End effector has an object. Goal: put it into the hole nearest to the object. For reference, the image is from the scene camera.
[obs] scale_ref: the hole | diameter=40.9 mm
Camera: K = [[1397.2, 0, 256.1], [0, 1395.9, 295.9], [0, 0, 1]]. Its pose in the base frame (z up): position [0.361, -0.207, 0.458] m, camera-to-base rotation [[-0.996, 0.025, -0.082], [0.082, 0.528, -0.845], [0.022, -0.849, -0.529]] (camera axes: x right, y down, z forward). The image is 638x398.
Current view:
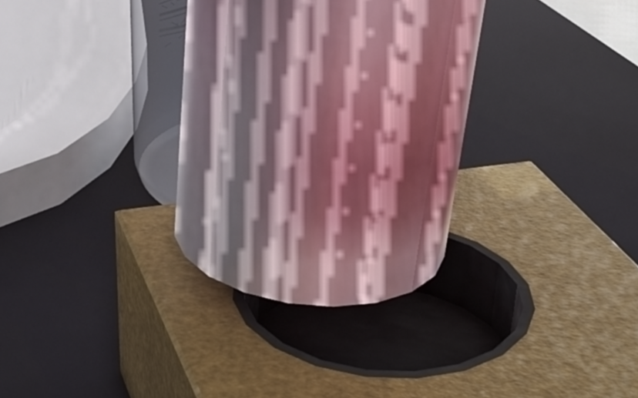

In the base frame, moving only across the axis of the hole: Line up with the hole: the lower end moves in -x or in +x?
-x

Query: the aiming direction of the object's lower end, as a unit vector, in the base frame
[0.06, 0.02, -1.00]

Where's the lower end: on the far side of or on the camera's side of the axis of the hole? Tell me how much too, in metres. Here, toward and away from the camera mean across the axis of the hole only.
0.0058 m to the far side

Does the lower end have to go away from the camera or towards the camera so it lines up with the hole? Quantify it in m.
0.0058 m towards

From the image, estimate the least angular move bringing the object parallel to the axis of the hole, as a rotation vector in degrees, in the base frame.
[-1, 3, 0]

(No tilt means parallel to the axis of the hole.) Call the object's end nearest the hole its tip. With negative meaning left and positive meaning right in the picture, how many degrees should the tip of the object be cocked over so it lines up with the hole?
3°

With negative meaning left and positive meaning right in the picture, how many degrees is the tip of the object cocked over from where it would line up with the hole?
-3°

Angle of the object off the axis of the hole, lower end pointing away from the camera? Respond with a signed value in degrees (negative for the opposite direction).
-1

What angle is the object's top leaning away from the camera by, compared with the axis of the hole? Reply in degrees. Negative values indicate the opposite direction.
1
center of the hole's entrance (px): [382, 291]
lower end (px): [309, 236]
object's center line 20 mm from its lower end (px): [322, 113]
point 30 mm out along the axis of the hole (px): [397, 106]
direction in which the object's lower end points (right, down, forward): [-0.08, 0.86, 0.51]
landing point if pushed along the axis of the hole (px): [307, 267]
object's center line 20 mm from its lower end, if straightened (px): [315, 114]
